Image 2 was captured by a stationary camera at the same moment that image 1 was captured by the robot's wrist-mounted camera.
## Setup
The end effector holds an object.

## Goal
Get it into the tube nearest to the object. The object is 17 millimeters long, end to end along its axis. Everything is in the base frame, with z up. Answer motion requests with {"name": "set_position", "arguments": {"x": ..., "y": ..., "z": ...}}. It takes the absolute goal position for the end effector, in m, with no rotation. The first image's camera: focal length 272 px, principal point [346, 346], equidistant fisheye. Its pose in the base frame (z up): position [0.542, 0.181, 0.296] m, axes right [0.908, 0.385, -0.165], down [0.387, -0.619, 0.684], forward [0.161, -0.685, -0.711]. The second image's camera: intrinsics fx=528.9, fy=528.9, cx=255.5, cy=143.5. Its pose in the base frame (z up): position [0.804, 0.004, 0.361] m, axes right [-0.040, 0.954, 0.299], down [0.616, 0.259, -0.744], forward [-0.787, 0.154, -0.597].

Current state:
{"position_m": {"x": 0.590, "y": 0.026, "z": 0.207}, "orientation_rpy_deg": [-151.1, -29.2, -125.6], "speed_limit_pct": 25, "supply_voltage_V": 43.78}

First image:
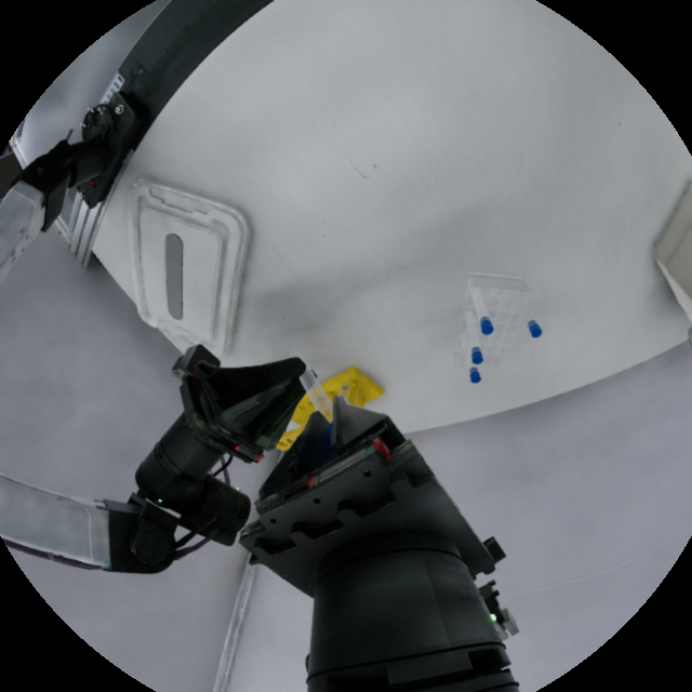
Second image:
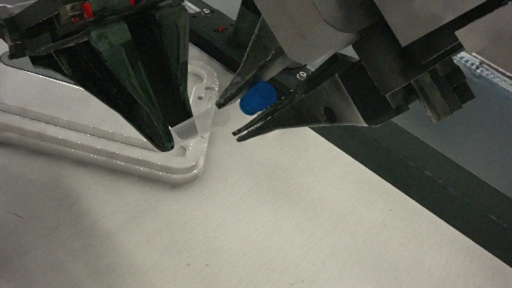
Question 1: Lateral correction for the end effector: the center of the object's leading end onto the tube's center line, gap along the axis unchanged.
{"name": "set_position", "arguments": {"x": 0.593, "y": 0.021, "z": 0.207}}

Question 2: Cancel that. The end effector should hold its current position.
{"name": "set_position", "arguments": {"x": 0.590, "y": 0.026, "z": 0.207}}
